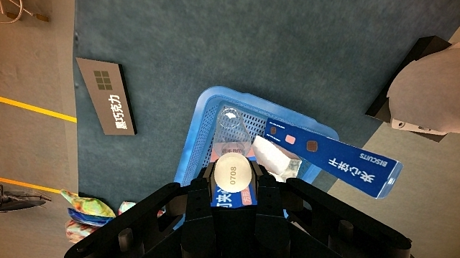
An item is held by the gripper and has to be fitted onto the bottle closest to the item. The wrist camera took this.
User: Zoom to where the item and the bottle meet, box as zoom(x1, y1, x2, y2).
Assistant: zoom(170, 110, 270, 210)
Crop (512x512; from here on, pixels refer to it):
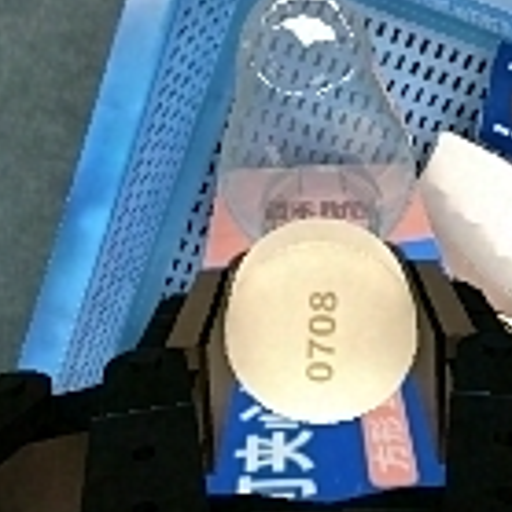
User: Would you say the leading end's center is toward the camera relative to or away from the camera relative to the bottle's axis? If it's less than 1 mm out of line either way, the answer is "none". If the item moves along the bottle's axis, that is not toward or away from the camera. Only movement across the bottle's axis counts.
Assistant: toward
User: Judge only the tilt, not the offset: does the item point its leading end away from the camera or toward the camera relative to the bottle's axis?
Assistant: away
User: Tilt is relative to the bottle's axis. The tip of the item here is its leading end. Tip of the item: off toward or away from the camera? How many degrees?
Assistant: Away, 13°
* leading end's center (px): (319, 298)
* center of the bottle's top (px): (323, 239)
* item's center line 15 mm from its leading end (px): (321, 333)
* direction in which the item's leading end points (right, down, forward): [0.00, -0.16, 0.99]
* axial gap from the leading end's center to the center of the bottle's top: 37.0 mm
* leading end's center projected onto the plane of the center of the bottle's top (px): (313, 207)
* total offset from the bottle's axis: 10.0 mm
